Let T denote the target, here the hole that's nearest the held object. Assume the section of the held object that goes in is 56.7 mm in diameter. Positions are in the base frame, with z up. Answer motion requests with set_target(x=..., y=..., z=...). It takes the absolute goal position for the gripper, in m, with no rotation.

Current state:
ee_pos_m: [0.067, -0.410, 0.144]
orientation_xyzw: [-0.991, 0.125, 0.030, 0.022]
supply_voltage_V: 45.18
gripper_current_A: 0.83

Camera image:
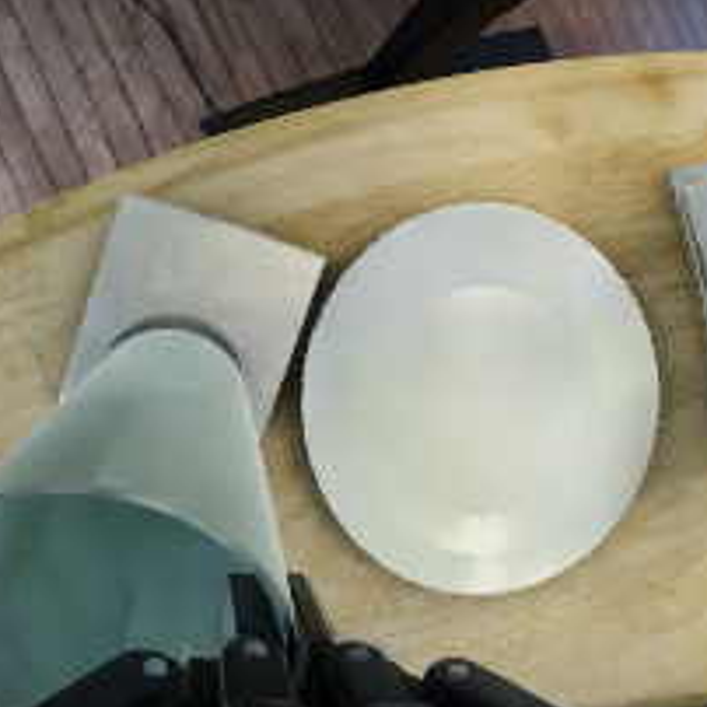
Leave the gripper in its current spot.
set_target(x=0.067, y=-0.410, z=0.144)
